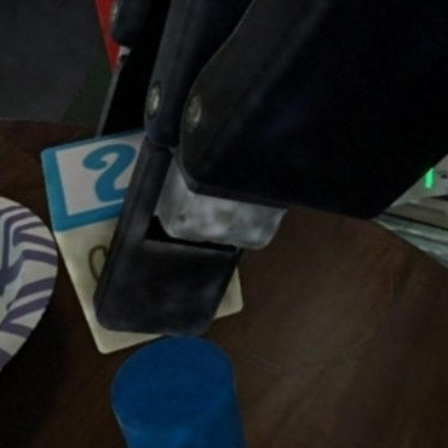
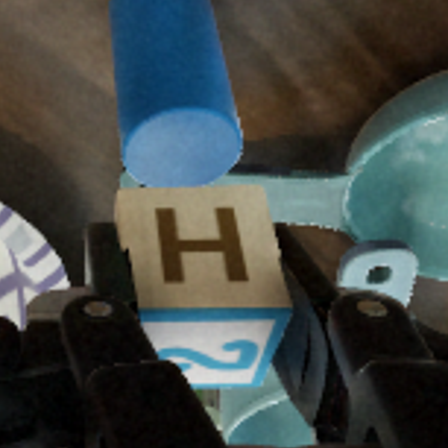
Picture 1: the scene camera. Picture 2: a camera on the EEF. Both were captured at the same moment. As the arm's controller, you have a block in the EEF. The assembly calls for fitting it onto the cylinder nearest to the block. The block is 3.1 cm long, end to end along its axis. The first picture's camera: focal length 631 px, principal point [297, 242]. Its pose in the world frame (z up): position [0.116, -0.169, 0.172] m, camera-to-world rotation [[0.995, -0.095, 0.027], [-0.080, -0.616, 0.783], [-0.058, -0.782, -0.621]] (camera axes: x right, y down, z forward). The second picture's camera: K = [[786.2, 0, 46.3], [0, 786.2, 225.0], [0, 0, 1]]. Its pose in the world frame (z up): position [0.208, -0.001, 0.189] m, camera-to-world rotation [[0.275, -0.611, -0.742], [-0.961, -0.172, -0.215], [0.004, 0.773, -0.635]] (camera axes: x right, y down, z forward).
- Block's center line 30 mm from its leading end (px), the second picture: [199, 349]
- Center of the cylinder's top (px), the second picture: [181, 153]
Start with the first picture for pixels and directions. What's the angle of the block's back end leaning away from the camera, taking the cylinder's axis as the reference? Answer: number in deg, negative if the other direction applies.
0
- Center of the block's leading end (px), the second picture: [181, 228]
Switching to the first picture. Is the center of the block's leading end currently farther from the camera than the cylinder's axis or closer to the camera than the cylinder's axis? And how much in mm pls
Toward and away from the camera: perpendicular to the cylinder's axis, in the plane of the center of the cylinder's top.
Farther, 3.4 mm
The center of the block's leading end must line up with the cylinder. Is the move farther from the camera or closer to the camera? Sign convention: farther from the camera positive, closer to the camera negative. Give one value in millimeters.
-3.4
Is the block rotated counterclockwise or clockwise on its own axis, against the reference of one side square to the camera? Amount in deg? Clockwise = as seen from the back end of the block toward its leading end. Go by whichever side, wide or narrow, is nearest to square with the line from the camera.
Counterclockwise, 2 deg
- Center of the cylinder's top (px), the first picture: [171, 379]
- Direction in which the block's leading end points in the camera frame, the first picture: [0.07, 0.78, 0.63]
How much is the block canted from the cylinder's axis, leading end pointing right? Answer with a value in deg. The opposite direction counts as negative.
1
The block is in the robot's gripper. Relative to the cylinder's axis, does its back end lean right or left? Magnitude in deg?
Left, 1 deg
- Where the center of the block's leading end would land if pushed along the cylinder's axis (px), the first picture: [179, 365]
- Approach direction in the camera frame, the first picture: [0.06, 0.78, 0.62]
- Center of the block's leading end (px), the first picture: [159, 287]
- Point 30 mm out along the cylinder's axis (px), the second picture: [197, 251]
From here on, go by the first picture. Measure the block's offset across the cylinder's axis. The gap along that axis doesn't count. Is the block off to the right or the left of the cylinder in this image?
The right
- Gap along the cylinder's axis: 25.6 mm
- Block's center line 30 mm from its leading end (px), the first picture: [126, 171]
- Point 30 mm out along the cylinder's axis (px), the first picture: [145, 285]
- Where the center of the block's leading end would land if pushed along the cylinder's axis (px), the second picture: [169, 145]
